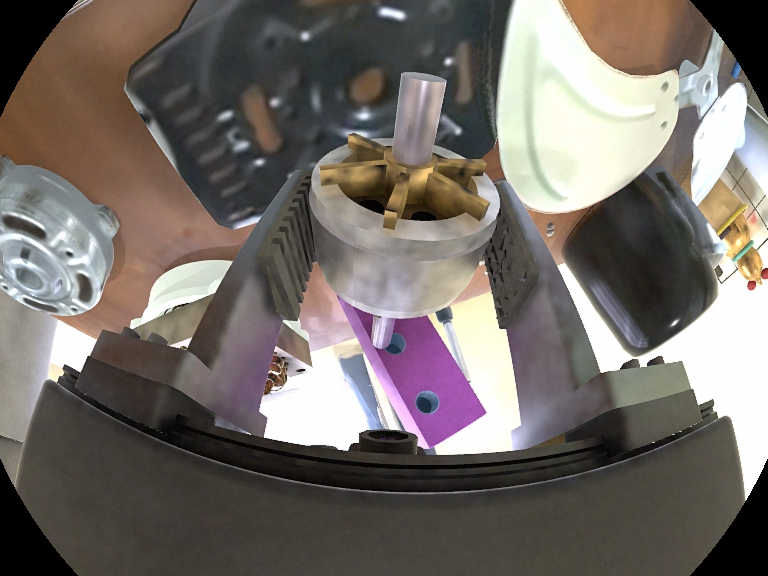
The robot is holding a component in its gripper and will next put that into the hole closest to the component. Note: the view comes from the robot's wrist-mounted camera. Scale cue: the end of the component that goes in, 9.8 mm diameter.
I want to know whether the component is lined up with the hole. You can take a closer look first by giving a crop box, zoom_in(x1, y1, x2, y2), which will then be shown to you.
zoom_in(320, 300, 420, 400)
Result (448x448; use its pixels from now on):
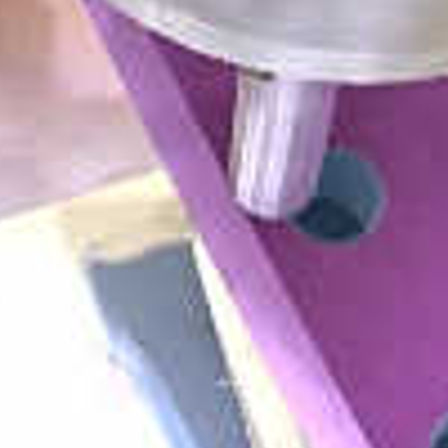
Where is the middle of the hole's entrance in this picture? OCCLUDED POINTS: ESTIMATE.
[332, 196]
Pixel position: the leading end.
[272, 179]
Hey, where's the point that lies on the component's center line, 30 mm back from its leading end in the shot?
[297, 35]
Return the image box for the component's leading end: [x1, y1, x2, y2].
[229, 141, 315, 218]
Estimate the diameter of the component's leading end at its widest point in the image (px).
87 px
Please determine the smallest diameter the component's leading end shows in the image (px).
76 px
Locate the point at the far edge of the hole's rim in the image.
[341, 151]
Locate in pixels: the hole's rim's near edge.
[323, 241]
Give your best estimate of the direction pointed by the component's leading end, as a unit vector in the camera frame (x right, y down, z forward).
[-0.09, 0.60, 0.79]
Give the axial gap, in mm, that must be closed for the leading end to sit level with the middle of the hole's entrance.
9.2 mm
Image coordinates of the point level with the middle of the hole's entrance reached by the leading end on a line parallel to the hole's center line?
[268, 206]
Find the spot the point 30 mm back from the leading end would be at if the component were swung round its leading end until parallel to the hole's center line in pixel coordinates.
[289, 62]
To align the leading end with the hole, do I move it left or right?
right
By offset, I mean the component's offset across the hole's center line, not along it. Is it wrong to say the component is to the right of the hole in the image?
Yes
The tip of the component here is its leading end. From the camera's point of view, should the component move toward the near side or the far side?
Toward the far side.
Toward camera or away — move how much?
3.0 mm away from the camera.
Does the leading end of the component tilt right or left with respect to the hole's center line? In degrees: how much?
0°
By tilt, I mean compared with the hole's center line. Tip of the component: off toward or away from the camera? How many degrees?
Toward, 6°
